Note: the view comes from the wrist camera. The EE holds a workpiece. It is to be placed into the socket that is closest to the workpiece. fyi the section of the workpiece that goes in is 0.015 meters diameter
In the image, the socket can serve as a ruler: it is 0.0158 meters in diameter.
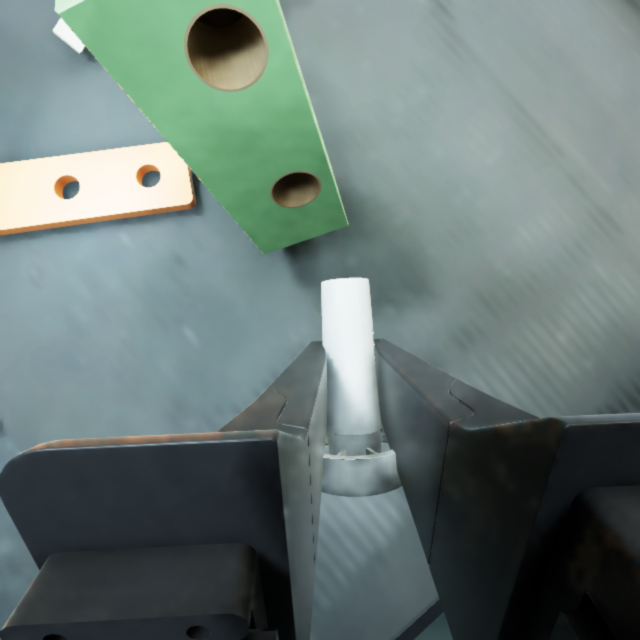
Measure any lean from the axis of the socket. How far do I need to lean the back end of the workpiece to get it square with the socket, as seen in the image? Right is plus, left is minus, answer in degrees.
11°
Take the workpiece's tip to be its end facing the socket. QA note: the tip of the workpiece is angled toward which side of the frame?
Right
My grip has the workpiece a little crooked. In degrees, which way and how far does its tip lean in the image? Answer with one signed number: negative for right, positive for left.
-11°
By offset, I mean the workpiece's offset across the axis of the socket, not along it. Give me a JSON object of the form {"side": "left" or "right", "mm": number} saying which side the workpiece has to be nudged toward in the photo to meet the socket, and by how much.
{"side": "left", "mm": 7}
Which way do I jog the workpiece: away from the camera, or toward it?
away
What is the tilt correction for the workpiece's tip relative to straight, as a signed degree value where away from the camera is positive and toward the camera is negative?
+19°
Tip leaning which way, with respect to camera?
Toward the camera.
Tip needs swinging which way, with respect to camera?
Away from the camera.
